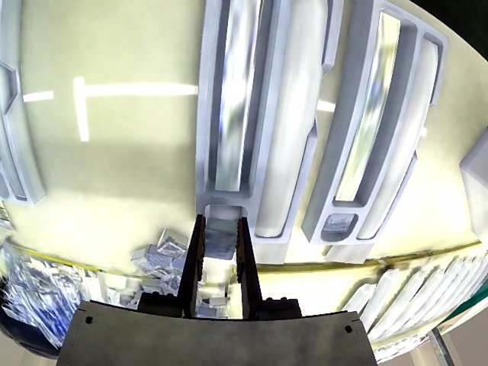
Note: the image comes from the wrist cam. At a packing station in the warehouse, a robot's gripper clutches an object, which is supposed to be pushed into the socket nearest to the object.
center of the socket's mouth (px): (225, 221)
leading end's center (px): (220, 232)
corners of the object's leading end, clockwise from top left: (207, 215), (239, 220), (231, 247), (202, 243)
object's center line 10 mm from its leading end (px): (219, 240)
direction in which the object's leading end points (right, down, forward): [-0.05, -0.47, 0.88]
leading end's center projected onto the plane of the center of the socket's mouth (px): (220, 222)
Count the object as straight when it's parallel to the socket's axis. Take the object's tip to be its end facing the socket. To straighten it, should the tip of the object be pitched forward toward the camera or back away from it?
The tip should be pitched forward toward the camera.
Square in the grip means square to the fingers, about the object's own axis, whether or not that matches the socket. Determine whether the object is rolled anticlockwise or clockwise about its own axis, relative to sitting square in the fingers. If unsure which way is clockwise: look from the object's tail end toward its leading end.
clockwise
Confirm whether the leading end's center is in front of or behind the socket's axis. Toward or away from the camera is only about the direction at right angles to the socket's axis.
behind
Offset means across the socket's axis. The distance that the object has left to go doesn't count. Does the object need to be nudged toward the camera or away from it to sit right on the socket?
Toward it
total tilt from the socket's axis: 4°
